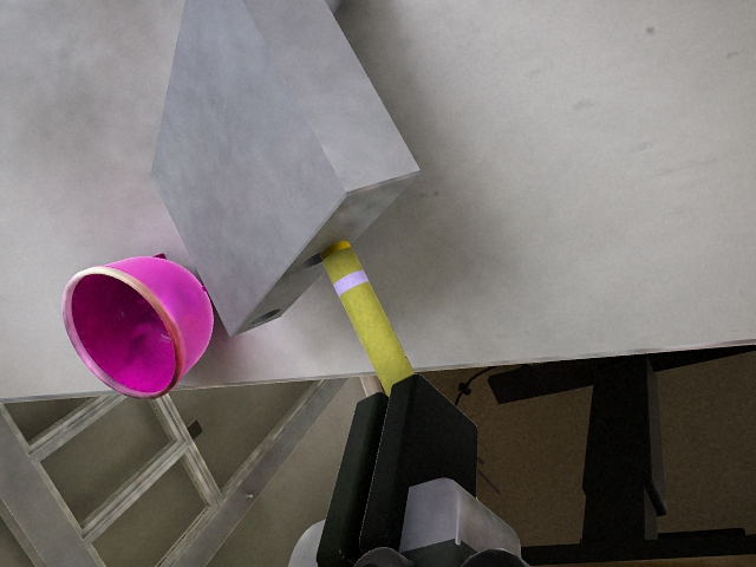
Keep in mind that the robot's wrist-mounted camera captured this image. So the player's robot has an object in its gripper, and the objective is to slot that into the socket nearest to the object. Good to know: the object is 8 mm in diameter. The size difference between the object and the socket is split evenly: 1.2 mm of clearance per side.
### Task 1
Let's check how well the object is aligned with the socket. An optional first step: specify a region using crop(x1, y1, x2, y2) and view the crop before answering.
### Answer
crop(250, 210, 440, 400)
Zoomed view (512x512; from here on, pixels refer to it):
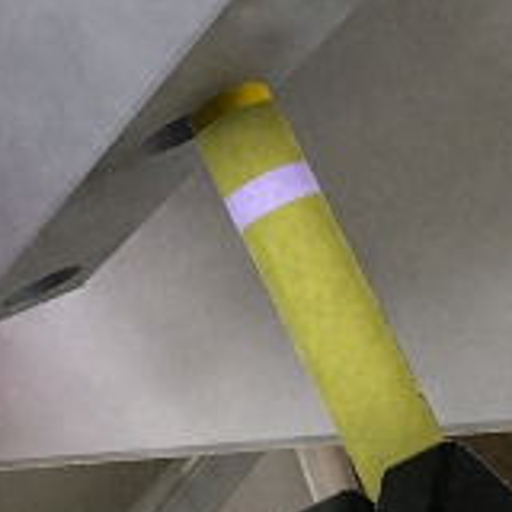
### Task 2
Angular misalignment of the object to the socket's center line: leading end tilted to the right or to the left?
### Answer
right
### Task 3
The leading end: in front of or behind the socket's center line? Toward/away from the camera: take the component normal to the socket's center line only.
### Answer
in front
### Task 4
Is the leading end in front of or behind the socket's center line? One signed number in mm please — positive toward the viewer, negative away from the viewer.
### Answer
4.9
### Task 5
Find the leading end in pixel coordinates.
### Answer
[225, 101]
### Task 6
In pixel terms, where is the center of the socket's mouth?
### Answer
[186, 128]
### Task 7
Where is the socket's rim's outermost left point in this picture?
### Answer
[134, 155]
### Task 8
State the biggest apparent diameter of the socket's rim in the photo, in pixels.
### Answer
114
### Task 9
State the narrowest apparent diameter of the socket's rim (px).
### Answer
25
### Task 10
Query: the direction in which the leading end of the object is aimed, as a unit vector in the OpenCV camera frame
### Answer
[-0.44, -0.88, 0.15]
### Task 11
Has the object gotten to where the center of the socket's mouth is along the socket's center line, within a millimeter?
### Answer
yes
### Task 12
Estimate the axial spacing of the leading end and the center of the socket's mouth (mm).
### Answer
0.5
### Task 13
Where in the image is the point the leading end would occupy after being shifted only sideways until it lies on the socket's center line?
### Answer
[188, 133]
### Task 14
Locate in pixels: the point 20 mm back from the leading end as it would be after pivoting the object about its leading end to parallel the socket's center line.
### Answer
[332, 302]
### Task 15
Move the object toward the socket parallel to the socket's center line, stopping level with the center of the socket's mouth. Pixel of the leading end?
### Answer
[223, 96]
